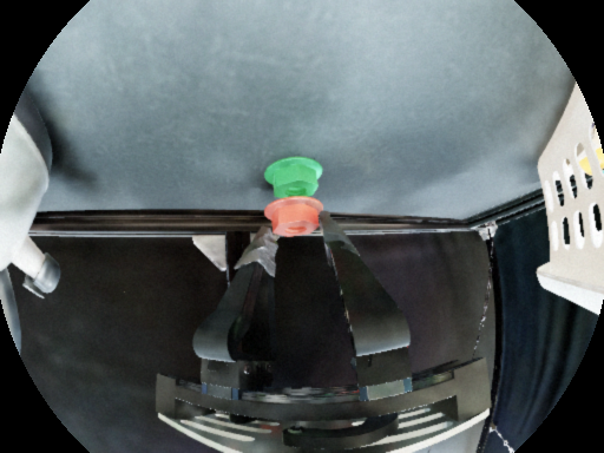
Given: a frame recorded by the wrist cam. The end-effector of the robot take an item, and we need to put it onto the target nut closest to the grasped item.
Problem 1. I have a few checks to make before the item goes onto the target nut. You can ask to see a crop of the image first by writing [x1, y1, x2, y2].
[220, 140, 340, 260]
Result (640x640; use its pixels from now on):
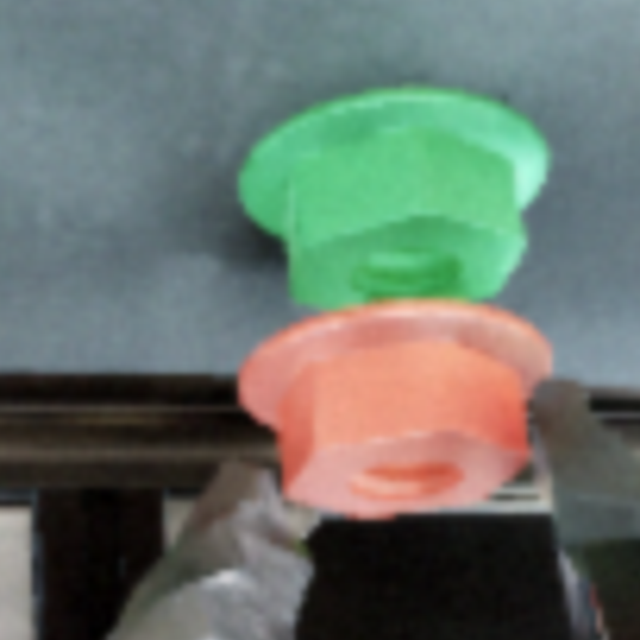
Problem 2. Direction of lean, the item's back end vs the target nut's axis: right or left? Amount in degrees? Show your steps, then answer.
Leading end at (394, 370)
10 mm back along its center line: (403, 456)
If it were straight, that would be at (404, 458)
The difference has a component of 0.6 px left
At about 9.32 px/mm, that's 0.6 / 9.32 = 0.1 mm
Its back end leans asin(0.1 / 10) = 1° that way, so its leading end points right
Answer: left, 1°
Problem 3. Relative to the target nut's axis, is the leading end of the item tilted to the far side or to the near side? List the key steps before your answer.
If it were straight, the item would be seen about 70° from end-on
It's seen about 66° from end-on
Its back end leans 70 - 66 = 4° to the near side, so its leading end points to the far side
Answer: far side
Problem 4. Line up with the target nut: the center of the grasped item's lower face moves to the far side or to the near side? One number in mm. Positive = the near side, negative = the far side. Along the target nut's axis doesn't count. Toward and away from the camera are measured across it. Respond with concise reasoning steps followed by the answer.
Leading end at (394, 370), target nut at (405, 275)
Gap along the axis ≈ 8.3 mm
Pushed straight on, it lands at (387, 300)
Its miss has a component of 23.7 px to the far side
Scale that way ≈ 3.68 px/mm
Offset = 23.7 / 3.68 = 6.4 mm
Answer: 6.4
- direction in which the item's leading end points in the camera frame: [-0.11, -0.94, 0.33]
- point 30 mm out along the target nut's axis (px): (436, 552)
